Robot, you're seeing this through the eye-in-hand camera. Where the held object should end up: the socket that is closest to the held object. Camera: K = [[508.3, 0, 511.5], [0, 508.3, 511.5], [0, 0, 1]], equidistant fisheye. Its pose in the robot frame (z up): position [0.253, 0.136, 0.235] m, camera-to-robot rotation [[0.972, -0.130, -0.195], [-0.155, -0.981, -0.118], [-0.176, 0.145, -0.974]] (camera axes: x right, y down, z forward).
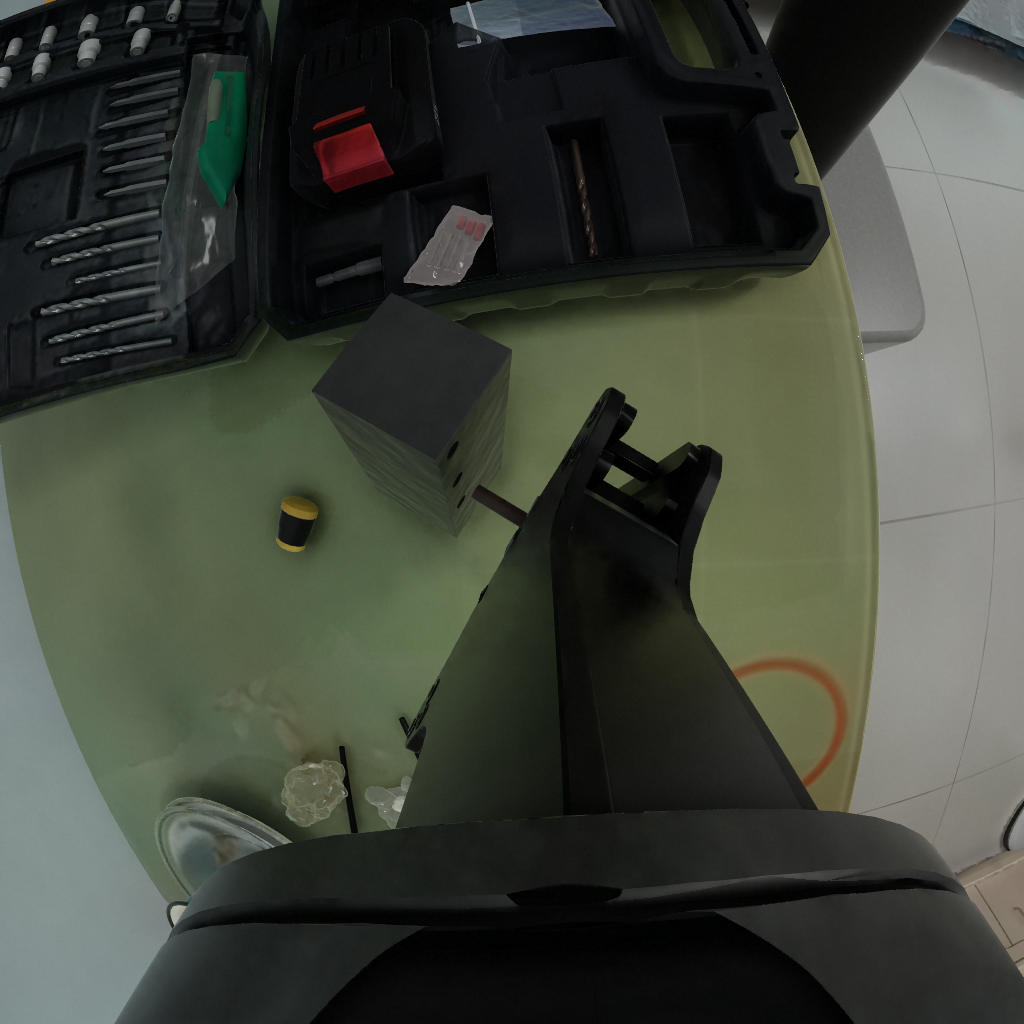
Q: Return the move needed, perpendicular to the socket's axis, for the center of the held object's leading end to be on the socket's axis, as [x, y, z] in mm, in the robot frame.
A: [0.2, 0.2, -0.2]

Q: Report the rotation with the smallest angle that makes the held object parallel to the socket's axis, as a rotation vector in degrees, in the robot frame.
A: [-1, -1, 2]

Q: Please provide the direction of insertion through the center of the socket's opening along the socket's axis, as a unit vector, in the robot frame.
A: [-0.79, 0.61, 0.00]

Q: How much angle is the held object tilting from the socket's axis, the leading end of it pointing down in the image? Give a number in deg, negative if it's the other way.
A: -2

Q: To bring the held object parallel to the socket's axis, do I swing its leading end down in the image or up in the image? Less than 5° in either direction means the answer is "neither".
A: neither

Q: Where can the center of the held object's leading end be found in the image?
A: (475, 491)

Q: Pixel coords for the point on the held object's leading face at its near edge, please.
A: (474, 490)

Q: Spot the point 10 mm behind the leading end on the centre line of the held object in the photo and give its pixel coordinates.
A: (501, 506)

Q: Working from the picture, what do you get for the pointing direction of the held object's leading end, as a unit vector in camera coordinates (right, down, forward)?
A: [-0.85, -0.52, 0.06]

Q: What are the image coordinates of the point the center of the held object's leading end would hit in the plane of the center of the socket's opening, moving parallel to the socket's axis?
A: (457, 480)

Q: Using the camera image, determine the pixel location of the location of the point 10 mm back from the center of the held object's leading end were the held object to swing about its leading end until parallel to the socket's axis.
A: (501, 506)
